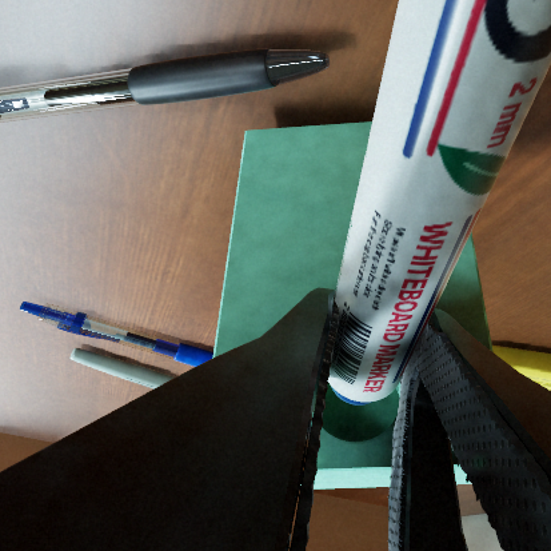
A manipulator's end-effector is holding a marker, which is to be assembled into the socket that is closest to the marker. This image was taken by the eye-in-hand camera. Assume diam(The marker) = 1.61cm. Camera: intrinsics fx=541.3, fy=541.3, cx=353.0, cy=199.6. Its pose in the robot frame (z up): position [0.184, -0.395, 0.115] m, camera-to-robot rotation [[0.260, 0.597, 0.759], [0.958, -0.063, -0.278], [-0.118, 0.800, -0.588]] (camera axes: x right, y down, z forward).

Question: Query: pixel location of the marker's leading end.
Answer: [356, 378]
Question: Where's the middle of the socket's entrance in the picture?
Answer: [355, 393]
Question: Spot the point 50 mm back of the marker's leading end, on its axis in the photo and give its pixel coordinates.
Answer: [407, 230]
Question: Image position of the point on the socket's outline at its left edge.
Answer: [311, 404]
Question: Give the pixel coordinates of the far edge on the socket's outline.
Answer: [345, 350]
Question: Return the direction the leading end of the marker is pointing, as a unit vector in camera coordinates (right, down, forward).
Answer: [-0.14, 0.65, 0.74]
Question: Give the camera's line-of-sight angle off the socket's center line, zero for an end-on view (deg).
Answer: 18 degrees
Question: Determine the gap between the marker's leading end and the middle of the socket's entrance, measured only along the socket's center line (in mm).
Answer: 1 mm
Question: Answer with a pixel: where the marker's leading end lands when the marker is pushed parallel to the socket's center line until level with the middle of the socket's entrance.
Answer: [357, 381]
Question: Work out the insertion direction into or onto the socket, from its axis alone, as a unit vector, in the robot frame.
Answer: [0.98, -0.18, 0.00]
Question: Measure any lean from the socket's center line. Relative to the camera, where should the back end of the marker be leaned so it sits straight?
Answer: Toward the camera
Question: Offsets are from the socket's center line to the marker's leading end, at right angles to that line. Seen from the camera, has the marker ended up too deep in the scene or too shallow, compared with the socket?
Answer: Too deep
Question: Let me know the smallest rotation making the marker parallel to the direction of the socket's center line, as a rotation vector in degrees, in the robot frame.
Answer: [1, 6, 12]
